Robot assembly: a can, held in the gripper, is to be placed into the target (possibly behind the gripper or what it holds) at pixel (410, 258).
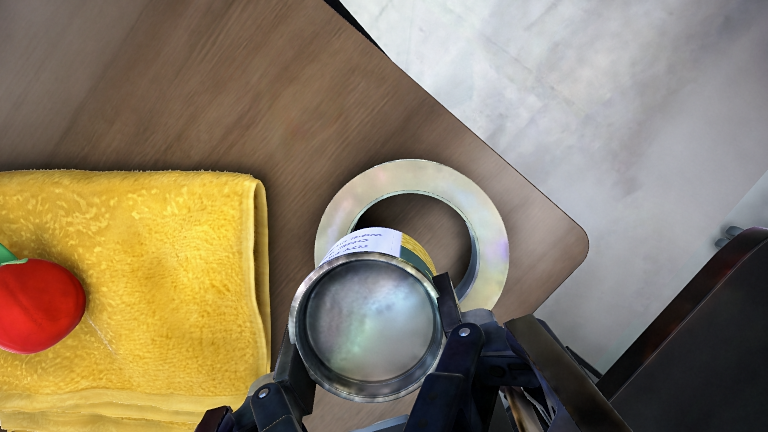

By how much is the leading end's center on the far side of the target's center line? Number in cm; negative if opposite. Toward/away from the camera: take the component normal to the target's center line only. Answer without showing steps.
+1.0
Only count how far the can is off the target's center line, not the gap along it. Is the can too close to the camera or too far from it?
Too far
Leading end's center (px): [377, 285]
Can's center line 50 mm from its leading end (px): [369, 324]
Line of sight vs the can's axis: 19.6°
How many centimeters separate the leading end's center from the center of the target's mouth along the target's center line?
Unclear when looking along the axis: roughly 1 to 3.8 cm. A side view would settle it.
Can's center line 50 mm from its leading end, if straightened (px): [369, 322]
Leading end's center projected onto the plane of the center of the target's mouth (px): [380, 272]
